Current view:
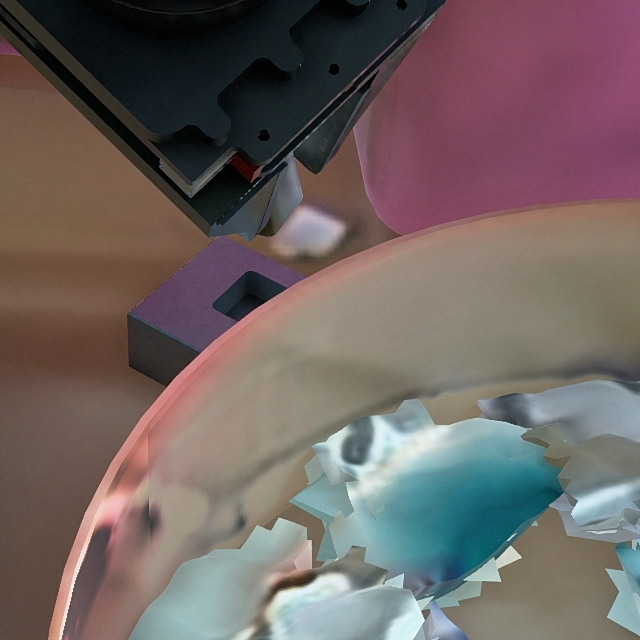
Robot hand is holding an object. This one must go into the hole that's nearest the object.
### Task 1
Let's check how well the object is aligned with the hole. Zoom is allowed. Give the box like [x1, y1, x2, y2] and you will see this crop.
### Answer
[150, 150, 400, 400]
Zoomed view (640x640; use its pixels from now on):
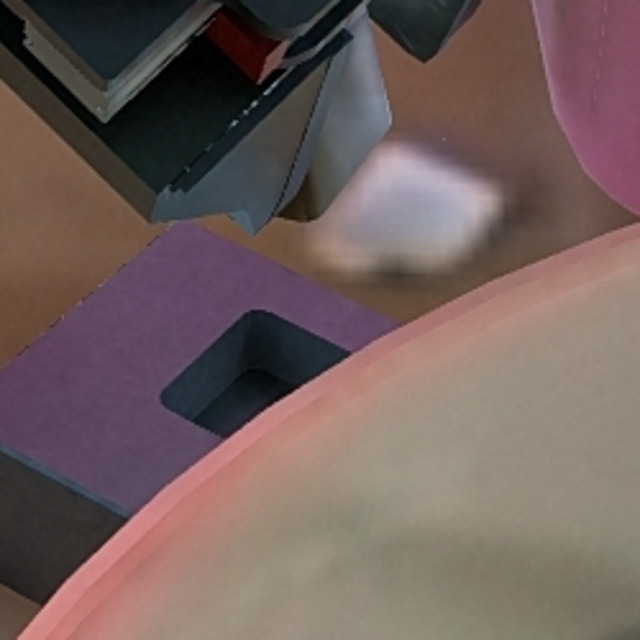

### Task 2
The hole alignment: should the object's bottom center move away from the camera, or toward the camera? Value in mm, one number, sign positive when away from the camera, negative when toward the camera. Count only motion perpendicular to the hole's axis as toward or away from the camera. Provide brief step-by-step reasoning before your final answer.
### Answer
Bottom at (271,153), hole at (286,394)
Gap along the axis ≈ 33.4 mm
Pushed straight in, it lands at (261,389)
Its miss has a component of 3.8 px away from the camera
Scale that way ≈ 6.08 px/mm
Offset = 3.8 / 6.08 = 0.6 mm
Final answer: -0.6

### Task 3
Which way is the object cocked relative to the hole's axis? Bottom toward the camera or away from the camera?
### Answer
Toward

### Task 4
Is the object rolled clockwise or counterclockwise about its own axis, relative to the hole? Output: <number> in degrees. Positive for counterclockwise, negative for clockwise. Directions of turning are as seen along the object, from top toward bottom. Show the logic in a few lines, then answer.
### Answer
Across its bottom, its midline runs from (184,135) to (362,171)
Matched to the hole, that would run from (187,131) to (358,175)
So it's rolled about 3° counterclockwise
Final answer: 3
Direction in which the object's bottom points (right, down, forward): [0.16, 0.77, 0.62]
